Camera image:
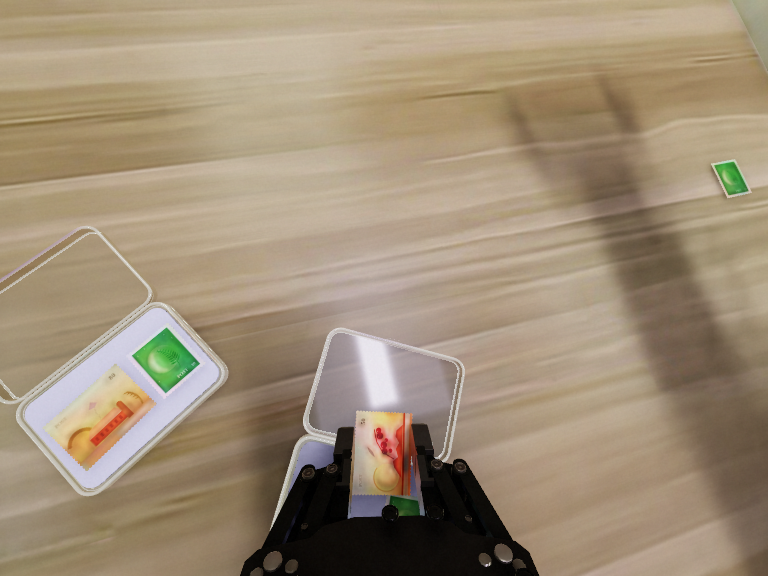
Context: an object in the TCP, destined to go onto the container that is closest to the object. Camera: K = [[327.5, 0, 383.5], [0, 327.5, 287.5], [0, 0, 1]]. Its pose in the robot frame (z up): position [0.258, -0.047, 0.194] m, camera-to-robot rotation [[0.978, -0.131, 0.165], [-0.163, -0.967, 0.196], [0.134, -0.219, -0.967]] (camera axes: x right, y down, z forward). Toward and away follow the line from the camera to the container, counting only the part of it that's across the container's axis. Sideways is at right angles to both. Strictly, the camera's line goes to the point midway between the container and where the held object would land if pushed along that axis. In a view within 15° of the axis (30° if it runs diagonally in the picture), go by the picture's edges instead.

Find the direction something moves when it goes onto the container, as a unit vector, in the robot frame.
[0.00, 0.00, -1.00]
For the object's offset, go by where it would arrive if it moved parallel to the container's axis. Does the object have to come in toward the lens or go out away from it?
in
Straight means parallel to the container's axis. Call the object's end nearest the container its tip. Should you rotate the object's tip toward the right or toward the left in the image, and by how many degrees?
Toward the left, 5.6°
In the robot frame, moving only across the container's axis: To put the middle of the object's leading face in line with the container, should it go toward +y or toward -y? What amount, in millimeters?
1.0 mm +y
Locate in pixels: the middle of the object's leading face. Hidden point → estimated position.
(382, 452)
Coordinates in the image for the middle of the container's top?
(374, 450)
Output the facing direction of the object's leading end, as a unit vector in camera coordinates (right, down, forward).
[-0.03, 0.22, 0.98]
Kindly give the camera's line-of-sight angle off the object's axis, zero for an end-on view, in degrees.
14.1
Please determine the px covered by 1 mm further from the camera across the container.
2.0
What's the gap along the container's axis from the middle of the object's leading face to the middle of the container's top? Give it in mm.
Hard to tell from nearly end-on: roughly 0 to 15 mm. A look from the side would settle it.
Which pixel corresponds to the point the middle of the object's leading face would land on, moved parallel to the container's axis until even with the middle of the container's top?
(382, 450)
